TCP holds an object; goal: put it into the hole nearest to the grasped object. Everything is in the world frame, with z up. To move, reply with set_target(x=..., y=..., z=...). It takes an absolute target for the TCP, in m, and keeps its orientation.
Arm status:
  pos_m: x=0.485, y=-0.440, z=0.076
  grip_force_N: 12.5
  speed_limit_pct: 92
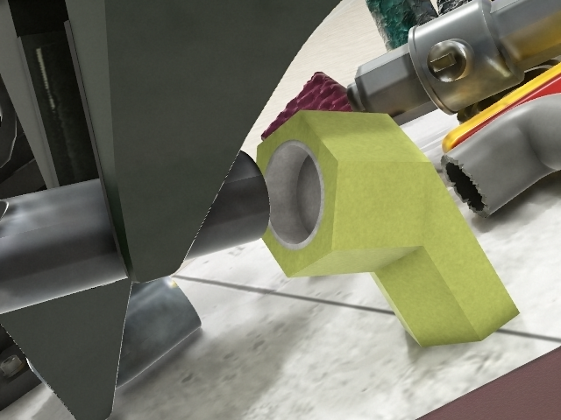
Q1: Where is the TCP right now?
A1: x=0.485, y=-0.440, z=0.076

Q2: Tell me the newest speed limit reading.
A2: 92%

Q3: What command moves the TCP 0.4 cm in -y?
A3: set_target(x=0.485, y=-0.444, z=0.076)
